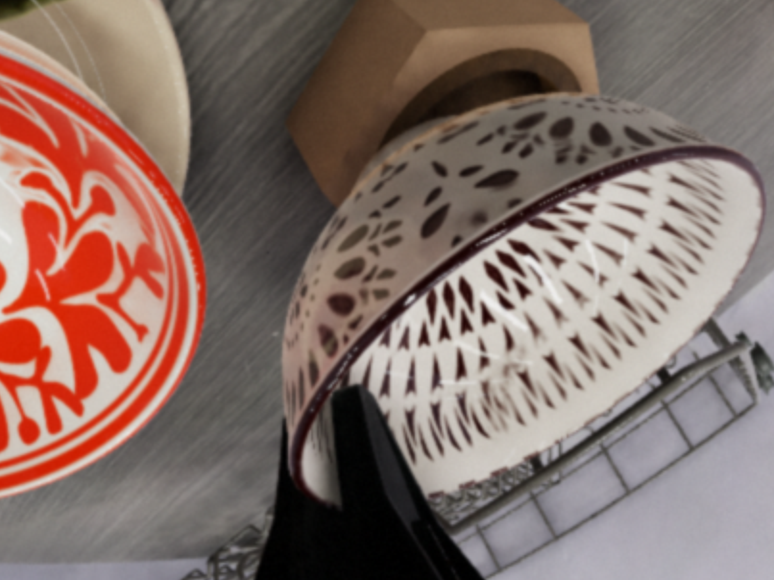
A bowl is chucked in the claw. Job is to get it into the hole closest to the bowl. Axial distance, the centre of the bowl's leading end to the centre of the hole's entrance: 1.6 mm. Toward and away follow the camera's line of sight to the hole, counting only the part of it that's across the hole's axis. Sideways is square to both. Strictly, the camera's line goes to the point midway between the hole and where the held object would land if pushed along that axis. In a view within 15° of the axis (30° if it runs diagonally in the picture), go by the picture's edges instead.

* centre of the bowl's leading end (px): (431, 190)
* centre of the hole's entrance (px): (484, 157)
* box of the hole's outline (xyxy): [391, 70, 567, 231]
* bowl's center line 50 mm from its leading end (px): (533, 336)
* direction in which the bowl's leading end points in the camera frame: [-0.40, -0.76, 0.52]
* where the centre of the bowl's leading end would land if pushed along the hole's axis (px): (428, 186)
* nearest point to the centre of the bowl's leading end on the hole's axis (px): (487, 161)
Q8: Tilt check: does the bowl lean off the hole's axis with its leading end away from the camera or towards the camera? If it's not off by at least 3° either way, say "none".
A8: none
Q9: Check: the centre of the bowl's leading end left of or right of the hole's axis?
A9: left
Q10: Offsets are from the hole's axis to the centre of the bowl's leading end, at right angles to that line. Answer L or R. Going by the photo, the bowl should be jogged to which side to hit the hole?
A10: R
